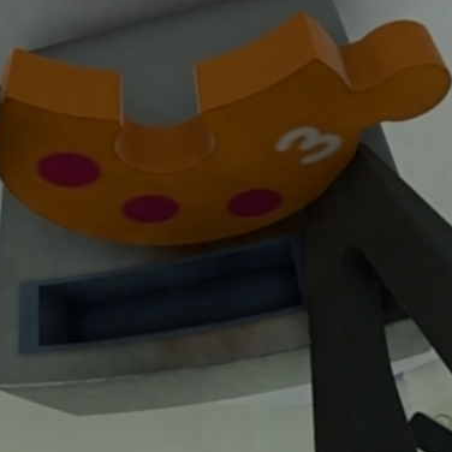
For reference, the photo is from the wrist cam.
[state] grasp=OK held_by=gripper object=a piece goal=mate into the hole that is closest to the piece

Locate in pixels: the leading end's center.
(222,217)

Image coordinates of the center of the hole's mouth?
(160,299)

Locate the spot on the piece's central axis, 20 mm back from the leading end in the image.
(186,157)

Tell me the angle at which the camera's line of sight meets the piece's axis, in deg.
30

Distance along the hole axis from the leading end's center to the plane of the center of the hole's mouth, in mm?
2 mm

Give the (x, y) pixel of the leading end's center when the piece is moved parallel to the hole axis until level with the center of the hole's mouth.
(225,222)

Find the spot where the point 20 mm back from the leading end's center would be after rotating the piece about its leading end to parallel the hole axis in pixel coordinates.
(189,158)

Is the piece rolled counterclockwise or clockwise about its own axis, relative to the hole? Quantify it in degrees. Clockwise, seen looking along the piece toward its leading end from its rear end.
0°

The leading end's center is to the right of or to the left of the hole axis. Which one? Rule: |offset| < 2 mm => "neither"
Right

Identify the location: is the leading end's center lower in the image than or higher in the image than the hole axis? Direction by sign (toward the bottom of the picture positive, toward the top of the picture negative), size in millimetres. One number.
-13

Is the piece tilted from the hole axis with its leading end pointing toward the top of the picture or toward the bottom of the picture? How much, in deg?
1° down
